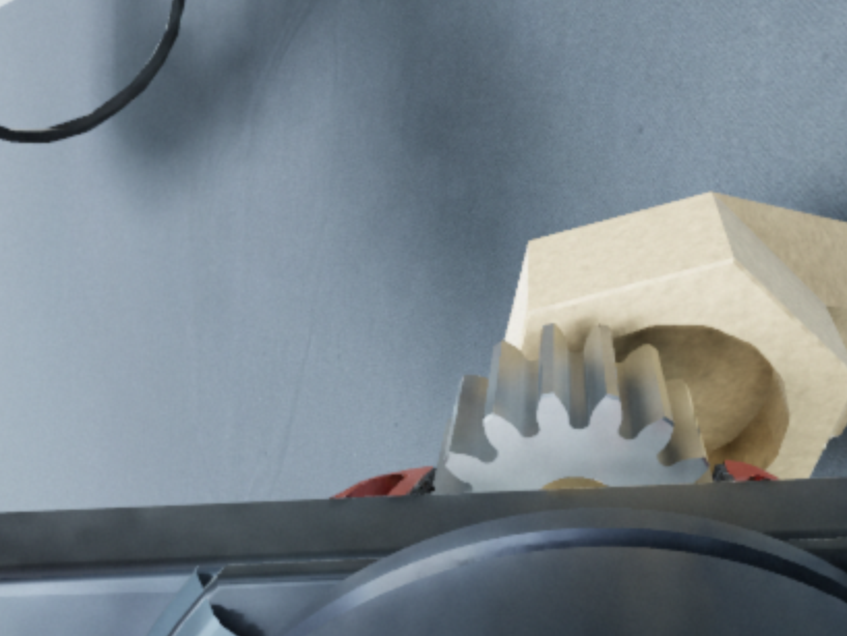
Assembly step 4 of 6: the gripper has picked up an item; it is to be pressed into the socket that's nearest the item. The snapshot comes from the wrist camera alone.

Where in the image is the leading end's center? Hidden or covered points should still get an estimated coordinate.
(572, 437)

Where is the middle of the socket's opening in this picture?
(669, 427)

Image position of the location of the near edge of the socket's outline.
(661, 324)

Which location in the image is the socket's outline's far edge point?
(675, 515)

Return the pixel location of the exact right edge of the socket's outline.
(790, 414)

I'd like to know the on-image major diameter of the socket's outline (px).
240

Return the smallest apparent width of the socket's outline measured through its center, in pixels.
189

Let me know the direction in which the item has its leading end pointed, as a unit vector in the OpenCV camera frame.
[-0.03, -0.48, 0.88]

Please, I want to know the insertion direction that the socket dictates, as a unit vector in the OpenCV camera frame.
[-0.04, -0.60, 0.80]

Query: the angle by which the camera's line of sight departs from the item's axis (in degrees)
30

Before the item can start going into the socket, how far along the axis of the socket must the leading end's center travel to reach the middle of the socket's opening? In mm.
7.9 mm

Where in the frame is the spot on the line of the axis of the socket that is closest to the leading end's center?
(673, 455)

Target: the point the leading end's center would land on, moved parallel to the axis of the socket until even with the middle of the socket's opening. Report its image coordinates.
(571, 409)

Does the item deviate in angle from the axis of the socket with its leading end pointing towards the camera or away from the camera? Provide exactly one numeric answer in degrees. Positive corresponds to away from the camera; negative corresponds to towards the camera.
9

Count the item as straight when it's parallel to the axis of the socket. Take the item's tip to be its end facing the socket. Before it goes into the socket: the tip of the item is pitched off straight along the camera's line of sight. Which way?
Away from the lens

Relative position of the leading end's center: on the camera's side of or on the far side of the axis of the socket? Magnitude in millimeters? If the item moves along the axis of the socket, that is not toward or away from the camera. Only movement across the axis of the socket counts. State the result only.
6.3 mm to the camera's side

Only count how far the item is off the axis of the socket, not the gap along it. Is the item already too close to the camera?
Yes
